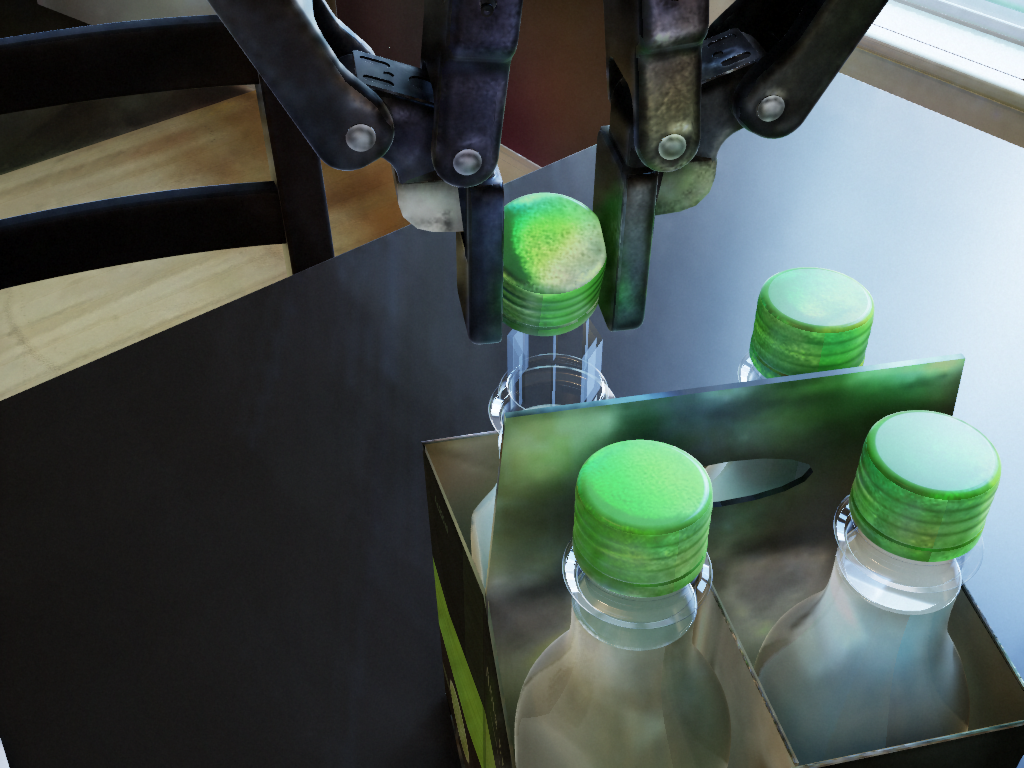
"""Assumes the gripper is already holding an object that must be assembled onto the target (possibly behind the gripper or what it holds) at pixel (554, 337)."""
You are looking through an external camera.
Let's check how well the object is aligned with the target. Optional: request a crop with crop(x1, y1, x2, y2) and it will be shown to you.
crop(400, 170, 690, 460)
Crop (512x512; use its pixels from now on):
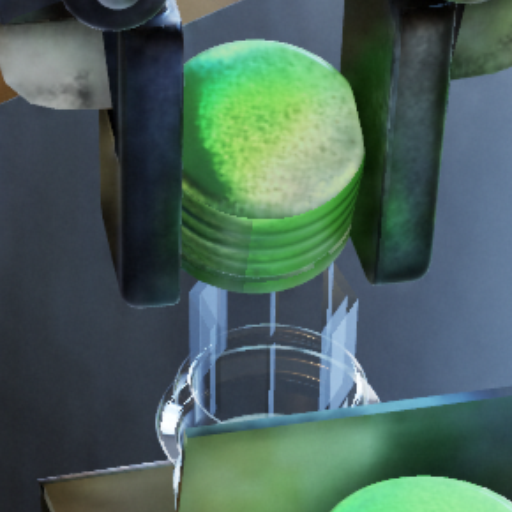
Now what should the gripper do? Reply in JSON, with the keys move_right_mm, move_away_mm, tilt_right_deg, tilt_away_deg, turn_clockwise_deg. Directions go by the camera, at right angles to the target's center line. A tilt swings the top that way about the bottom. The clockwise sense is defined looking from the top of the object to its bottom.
{"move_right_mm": 3.0, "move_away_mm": -7.9, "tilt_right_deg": -4, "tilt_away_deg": 23, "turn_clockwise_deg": 0}
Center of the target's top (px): [273, 295]
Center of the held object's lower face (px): [250, 204]
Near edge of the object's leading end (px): [245, 295]
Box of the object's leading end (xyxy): [145, 117, 353, 295]
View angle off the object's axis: 32 degrees
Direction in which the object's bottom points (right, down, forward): [-0.05, 0.45, 0.89]
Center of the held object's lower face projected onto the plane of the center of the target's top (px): [249, 256]
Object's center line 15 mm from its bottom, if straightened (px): [251, 100]
